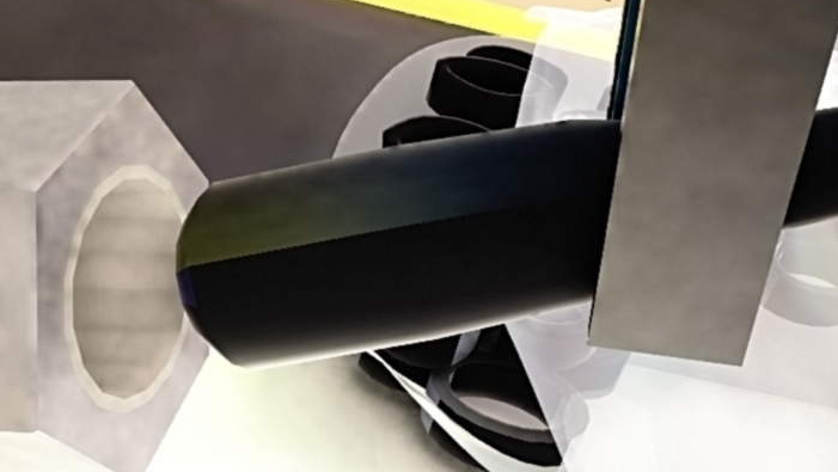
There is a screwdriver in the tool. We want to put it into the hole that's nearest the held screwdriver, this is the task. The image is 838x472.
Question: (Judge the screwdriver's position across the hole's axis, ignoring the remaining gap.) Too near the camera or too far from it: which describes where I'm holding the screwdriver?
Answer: Too near the camera.

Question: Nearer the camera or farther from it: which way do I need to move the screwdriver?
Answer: Farther from it.

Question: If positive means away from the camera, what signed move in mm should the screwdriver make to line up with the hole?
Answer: +4.6 mm

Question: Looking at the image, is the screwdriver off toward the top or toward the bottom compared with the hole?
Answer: It's off toward the top of the image.

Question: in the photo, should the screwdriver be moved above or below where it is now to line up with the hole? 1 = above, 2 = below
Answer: 2

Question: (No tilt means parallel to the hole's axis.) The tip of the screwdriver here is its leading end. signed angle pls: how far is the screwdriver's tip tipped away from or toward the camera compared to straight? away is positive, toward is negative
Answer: +7°

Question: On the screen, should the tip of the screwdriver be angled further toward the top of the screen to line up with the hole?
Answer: Yes

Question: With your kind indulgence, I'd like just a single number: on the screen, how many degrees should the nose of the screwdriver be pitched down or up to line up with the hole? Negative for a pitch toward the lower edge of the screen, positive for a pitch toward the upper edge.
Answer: +11°

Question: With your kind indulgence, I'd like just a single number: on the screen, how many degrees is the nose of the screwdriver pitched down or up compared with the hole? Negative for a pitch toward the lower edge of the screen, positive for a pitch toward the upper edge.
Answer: -11°
